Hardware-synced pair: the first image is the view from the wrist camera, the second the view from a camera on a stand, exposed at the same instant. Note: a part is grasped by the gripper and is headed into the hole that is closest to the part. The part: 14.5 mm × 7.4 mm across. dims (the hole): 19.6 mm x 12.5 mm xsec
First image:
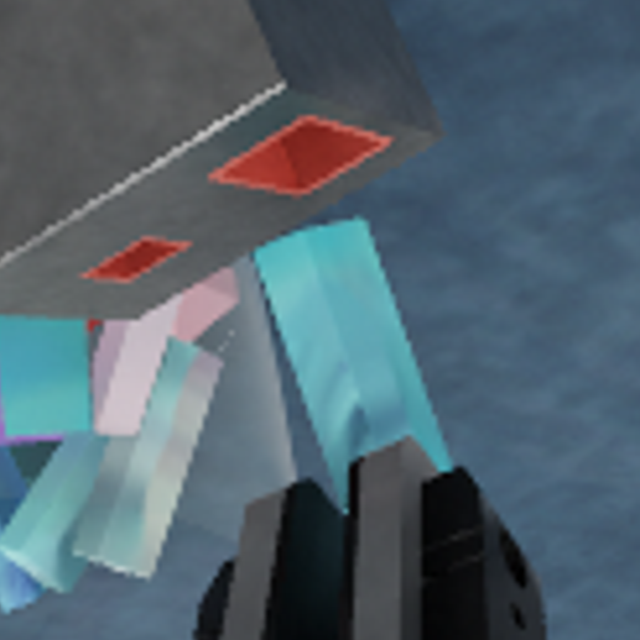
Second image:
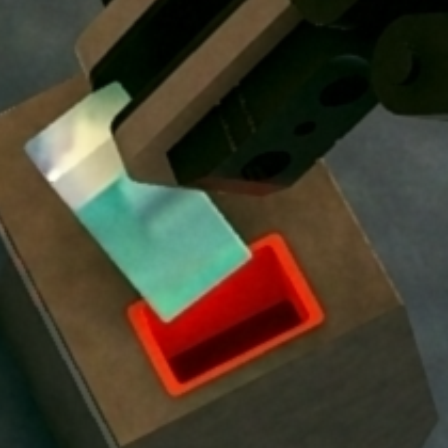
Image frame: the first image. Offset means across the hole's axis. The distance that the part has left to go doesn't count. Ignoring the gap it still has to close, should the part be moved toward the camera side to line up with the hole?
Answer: Yes
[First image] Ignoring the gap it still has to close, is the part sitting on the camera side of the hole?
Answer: No
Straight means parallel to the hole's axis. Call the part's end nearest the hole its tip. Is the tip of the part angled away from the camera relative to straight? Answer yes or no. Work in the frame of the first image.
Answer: no
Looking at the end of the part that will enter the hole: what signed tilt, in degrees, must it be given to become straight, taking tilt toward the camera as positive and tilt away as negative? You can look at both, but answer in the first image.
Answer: -11°
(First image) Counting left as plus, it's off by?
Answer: 3 mm
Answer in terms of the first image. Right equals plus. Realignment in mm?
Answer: 3 mm
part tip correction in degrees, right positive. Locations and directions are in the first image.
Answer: -4
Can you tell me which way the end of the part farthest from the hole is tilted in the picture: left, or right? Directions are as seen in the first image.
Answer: Left
